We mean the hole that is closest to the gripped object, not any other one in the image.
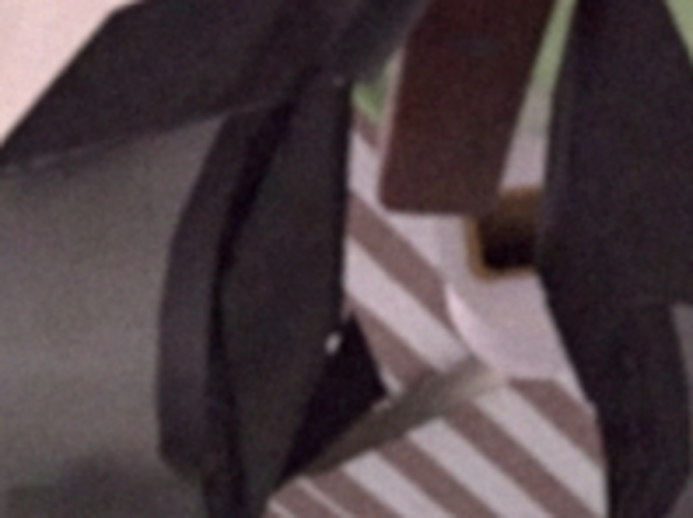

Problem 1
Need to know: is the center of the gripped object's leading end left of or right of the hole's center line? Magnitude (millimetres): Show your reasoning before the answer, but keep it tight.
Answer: Leading end at x=434, y=186, hole at x=531, y=230
Gap along the axis ≈ 69.7 mm
Pushed straight in, it lands at x=461, y=319
Its miss has a component of 78.8 px left
Scale that way ≈ 5.52 px/mm
Offset = 78.8 / 5.52 = 14.3 mm
So: left, 14.3 mm
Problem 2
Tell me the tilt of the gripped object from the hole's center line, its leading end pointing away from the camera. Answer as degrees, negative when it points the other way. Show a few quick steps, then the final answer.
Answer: Leading end at x=434, y=186
50 mm back along its center line: x=465, y=45
If it were straight, that would be at x=402, y=24
The difference has a component of 25.1 px toward the camera
At about 9.05 px/mm, that's 25.1 / 9.05 = 2.8 mm
Its rear end leans asin(2.8 / 50) = 3° that way, so its leading end points away from the camera
So: +3
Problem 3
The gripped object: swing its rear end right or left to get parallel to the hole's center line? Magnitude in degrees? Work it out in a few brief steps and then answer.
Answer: Leading end at x=434, y=186
50 mm back along its center line: x=465, y=45
If it were straight, that would be at x=402, y=24
The difference has a component of 60.8 px right
At about 9.61 px/mm, that's 60.8 / 9.61 = 6.3 mm
Its rear end leans asin(6.3 / 50) = 7° that way, so its leading end points left
So: left, 7°
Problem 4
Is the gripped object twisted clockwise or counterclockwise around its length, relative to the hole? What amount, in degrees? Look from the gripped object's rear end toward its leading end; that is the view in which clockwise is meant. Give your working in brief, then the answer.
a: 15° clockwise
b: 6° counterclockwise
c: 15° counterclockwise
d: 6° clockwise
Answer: Across its leading end, its midline runs from x=385, y=184 to x=484, y=188
Matched to the hole, that would run from x=385, y=190 to x=484, y=182
So it's rolled about 6° clockwise
So: d
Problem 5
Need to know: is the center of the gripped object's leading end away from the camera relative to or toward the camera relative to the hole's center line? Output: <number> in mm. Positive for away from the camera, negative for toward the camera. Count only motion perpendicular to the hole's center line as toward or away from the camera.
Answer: -13.8
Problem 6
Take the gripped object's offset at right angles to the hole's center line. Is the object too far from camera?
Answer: No
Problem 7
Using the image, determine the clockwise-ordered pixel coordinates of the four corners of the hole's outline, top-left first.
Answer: x=473, y=200, x=580, y=187, x=591, y=261, x=481, y=274
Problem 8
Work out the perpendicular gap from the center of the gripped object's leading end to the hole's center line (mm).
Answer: 19.9 mm
